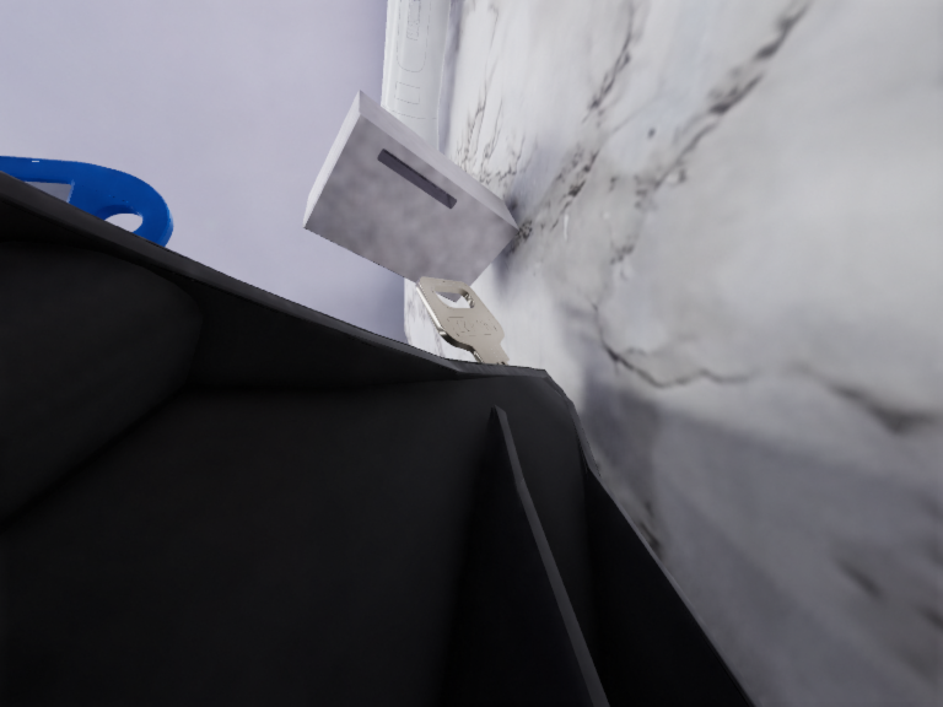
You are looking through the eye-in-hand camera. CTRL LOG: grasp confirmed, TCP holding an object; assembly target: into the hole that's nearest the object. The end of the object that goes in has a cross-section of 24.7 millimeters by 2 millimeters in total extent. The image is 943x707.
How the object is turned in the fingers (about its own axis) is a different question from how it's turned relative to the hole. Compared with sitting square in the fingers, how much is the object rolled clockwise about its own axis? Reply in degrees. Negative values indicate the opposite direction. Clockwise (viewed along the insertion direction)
+1
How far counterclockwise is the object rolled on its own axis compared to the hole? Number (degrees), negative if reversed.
-1
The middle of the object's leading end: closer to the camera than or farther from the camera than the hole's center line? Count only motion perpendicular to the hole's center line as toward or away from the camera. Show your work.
Leading end at (441, 281), hole at (419, 181)
Gap along the axis ≈ 33.4 mm
Pushed straight in, it lands at (426, 218)
Its miss has a component of 38.3 px farther from the camera
Scale that way ≈ 3.2 px/mm
Offset = 38.3 / 3.2 = 12.0 mm
Answer: Farther
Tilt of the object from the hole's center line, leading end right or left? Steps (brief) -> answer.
Leading end at (441, 281)
20 mm back along its center line: (482, 342)
If it were straight, that would be at (454, 334)
The difference has a component of 26.1 px right
At about 4.25 px/mm, that's 26.1 / 4.25 = 6.1 mm
Its rear end leans asin(6.1 / 20) = 18° that way, so its leading end points left
Answer: Left
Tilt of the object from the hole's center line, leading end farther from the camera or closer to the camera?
Closer
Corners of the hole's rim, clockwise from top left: (382, 147), (457, 200), (451, 209), (376, 159)
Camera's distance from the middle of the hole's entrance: 11.9 cm
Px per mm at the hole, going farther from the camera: 3.5
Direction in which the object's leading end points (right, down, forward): [-0.52, -0.81, 0.26]
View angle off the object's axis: 63°
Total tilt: 30°
